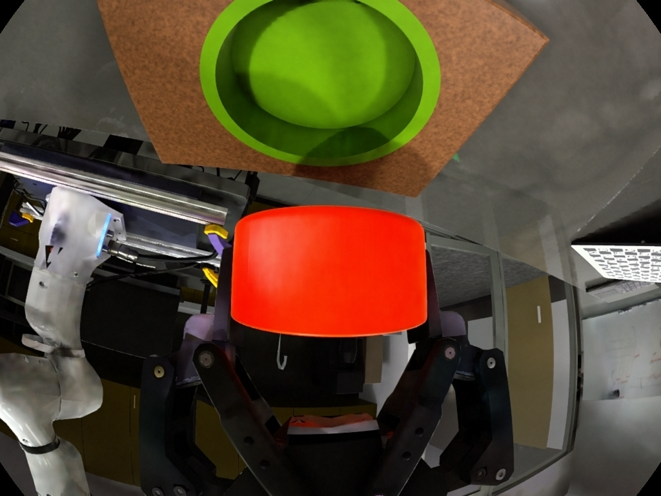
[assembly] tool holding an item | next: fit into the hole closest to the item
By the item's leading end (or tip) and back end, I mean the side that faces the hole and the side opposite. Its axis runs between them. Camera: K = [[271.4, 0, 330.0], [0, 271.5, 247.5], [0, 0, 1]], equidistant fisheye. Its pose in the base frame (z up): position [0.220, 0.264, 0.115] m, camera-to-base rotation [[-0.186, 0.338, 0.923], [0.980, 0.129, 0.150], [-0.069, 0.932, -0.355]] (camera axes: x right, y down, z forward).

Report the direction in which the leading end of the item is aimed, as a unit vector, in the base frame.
[-0.25, -0.10, -0.96]
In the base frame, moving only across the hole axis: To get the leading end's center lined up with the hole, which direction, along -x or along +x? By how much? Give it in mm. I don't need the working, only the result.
31 mm -x
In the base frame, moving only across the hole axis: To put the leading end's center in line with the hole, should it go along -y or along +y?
-y
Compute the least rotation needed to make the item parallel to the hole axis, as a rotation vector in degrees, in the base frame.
[6, -15, 0]
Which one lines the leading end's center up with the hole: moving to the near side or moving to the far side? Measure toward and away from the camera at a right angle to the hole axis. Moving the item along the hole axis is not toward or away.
Near side
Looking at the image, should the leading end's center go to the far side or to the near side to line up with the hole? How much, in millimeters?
32 mm to the near side
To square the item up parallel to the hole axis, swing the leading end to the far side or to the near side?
Far side
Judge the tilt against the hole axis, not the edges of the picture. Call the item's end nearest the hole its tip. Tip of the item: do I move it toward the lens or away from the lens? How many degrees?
Away from the lens, 15°
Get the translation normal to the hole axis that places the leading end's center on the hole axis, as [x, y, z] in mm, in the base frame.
[-30.6, -13.6, 0.0]
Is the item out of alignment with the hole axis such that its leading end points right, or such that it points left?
Left
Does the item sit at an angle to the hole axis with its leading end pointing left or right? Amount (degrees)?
4° left
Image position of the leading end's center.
(330, 226)
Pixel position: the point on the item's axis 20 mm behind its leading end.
(329, 279)
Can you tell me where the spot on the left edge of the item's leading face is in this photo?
(240, 224)
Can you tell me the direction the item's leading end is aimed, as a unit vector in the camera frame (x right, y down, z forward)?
[0.02, -1.00, 0.10]
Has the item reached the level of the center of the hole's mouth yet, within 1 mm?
No
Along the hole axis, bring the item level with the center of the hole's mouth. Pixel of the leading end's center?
(336, 150)
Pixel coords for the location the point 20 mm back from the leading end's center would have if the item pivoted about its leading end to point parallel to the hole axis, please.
(326, 277)
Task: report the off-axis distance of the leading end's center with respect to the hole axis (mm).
33
